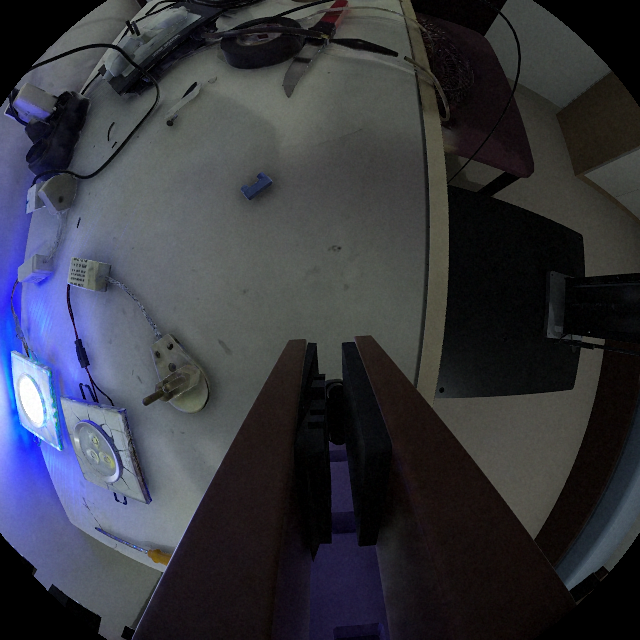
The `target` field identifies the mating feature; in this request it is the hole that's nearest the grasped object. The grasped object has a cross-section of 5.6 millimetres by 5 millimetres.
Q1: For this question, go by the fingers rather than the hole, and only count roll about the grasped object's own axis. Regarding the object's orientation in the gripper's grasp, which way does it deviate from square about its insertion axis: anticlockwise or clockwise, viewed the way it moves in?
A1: Anticlockwise
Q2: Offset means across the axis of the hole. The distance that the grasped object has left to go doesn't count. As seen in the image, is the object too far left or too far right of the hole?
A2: Too far left
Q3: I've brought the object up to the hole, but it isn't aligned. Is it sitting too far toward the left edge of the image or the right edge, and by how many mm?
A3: The left edge, 2.2 mm
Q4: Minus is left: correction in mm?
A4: 2.2 mm
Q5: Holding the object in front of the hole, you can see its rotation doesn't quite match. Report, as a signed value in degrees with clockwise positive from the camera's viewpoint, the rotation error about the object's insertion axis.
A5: -11 degrees
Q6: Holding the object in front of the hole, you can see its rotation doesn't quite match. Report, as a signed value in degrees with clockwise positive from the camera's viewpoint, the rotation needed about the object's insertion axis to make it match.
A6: +11 degrees
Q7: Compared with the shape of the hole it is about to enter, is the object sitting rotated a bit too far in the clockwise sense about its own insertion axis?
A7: No
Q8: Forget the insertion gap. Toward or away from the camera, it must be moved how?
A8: Away from the camera
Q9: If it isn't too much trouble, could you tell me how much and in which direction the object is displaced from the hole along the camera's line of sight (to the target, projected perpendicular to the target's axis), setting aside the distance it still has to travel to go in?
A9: 1.9 mm toward the camera
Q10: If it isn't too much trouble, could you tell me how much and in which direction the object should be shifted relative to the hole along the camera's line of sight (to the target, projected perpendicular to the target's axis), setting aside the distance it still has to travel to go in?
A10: 1.9 mm away from the camera
